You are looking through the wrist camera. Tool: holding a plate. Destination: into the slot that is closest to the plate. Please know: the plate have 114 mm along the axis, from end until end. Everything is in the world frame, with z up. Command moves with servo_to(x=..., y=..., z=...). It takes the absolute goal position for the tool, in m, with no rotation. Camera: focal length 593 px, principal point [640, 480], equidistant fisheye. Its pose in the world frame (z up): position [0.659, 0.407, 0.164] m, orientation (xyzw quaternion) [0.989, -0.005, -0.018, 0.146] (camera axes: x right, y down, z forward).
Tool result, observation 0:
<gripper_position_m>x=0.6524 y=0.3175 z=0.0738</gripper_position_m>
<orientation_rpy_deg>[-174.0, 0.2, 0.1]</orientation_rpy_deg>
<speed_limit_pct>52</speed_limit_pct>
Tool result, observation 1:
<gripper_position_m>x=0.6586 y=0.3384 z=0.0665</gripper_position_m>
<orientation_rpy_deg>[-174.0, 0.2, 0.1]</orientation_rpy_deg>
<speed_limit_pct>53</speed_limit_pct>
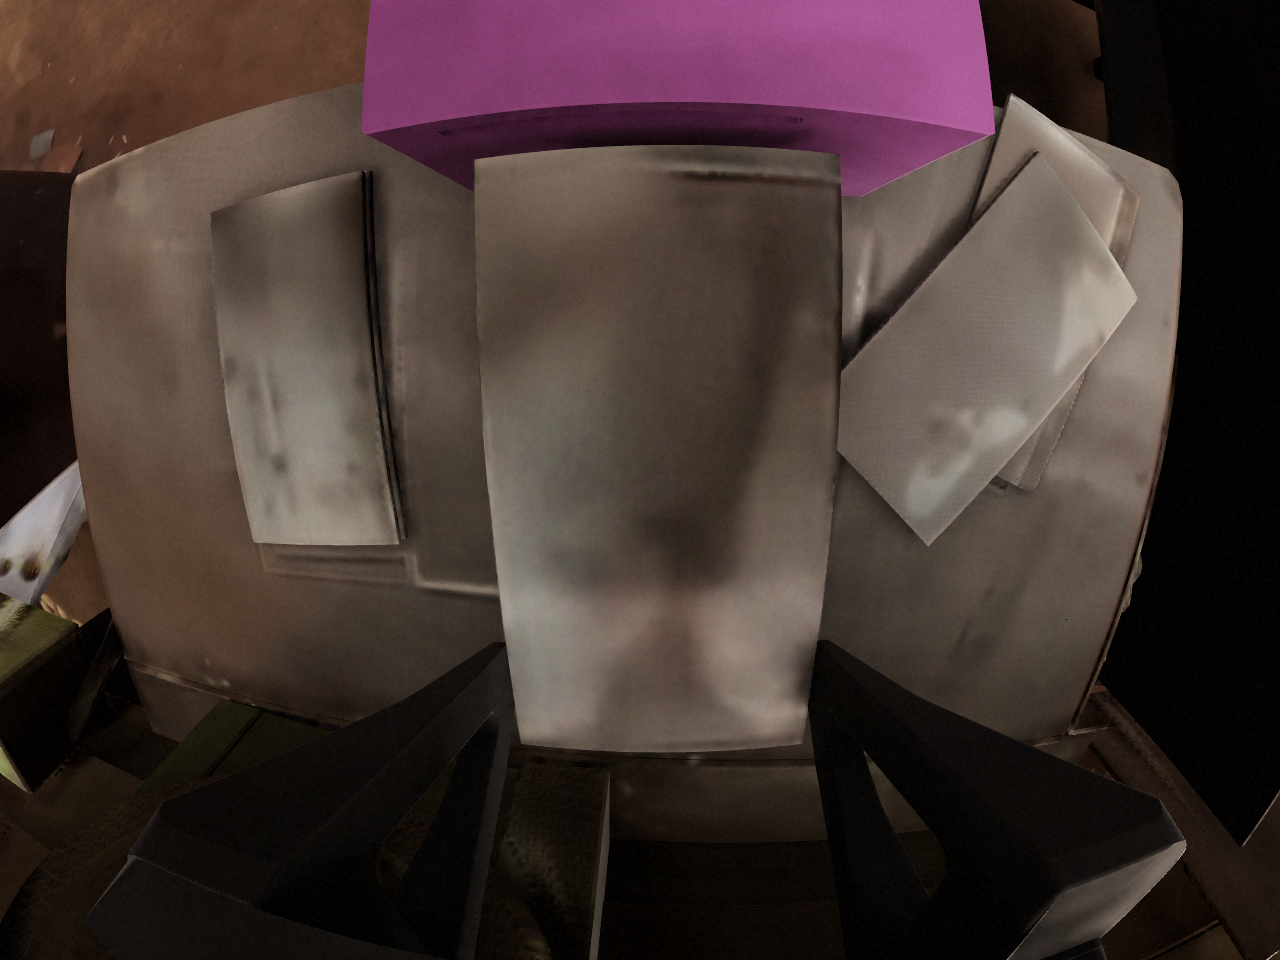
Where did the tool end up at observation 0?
x=0.6524 y=0.3175 z=0.0738
